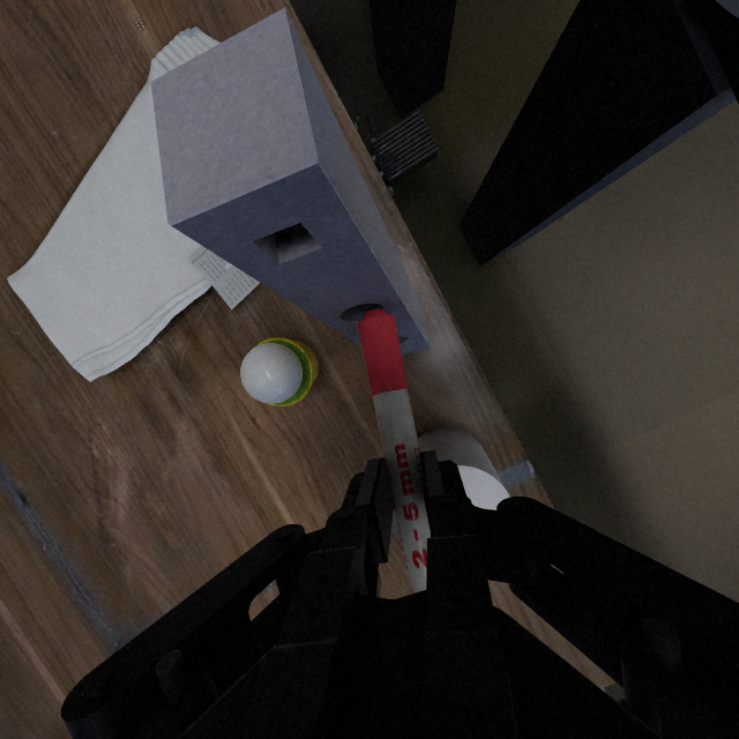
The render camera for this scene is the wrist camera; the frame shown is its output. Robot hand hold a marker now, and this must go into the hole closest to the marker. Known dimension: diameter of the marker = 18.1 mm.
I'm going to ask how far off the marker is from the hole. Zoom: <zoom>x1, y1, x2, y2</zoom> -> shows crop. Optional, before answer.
<zoom>310, 260, 500, 450</zoom>
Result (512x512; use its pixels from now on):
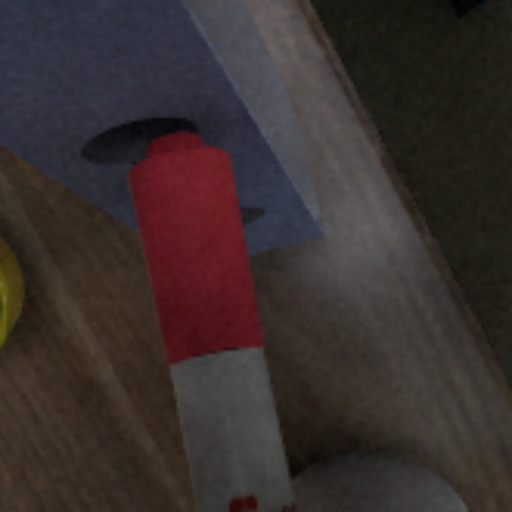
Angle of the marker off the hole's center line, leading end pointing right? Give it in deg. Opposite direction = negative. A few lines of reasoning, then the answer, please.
Leading end at (173, 141)
50 mm back along its center line: (230, 427)
If it were straight, that would be at (239, 425)
The difference has a component of 9.3 px left
At about 6.13 px/mm, that's 9.3 / 6.13 = 1.5 mm
Its rear end leans asin(1.5 / 50) = 2° that way, so its leading end points right
Answer: 2
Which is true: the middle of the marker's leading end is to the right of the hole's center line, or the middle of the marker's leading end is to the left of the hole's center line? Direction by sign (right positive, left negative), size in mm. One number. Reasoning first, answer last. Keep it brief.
Leading end at (173, 141), hole at (139, 142)
Gap along the axis ≈ 1.5 mm
Pushed straight in, it lands at (171, 133)
Its miss has a component of 33.4 px right
Scale that way ≈ 5.75 px/mm
Offset = 33.4 / 5.75 = 5.8 mm
Answer: 5.8
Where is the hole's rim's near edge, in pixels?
(133, 121)
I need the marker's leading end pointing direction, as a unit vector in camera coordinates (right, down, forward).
[-0.18, -0.96, 0.20]
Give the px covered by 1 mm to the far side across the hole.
2.0
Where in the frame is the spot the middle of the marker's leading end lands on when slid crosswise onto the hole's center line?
(141, 150)
